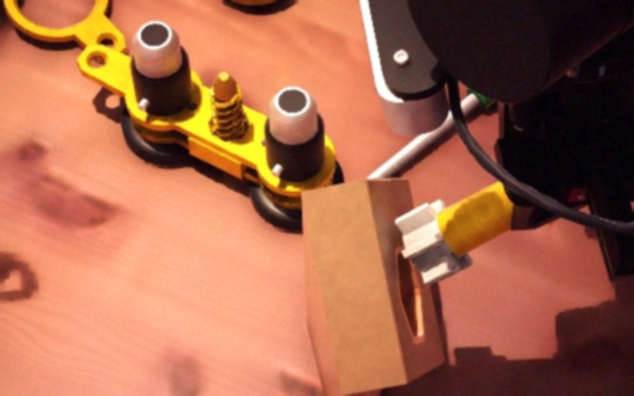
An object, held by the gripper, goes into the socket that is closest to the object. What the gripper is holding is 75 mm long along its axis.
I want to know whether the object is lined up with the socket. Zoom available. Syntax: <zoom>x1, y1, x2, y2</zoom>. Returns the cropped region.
<zoom>290, 66, 620, 396</zoom>
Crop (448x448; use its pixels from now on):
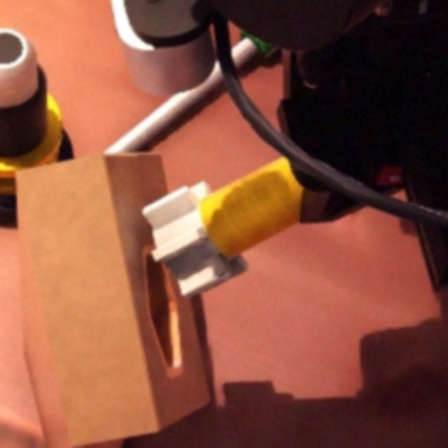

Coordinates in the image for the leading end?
[171, 252]

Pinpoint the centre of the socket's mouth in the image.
[163, 310]

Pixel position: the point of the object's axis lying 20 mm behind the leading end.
[224, 224]

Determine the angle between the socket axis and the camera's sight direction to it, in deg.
78

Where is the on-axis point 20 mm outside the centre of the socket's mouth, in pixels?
[225, 298]

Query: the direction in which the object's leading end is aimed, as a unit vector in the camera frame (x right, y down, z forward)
[-0.79, 0.44, 0.42]

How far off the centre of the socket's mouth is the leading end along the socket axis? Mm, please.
7.6 mm

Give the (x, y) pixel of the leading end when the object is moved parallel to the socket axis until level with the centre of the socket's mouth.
[147, 256]

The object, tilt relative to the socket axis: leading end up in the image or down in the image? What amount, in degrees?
15° down

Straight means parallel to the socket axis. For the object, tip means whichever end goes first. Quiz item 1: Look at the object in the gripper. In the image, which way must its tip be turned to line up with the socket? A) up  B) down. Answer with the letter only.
A

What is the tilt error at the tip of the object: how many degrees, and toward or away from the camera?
12° away from the camera

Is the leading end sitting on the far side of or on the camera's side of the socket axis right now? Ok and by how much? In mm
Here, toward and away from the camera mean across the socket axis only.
Hard to tell from this view: somewhere between 10.0 mm to the camera's side and 1.0 mm to the far side. A closer look or another angle would help.

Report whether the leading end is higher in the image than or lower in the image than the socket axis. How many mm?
17.4 mm higher
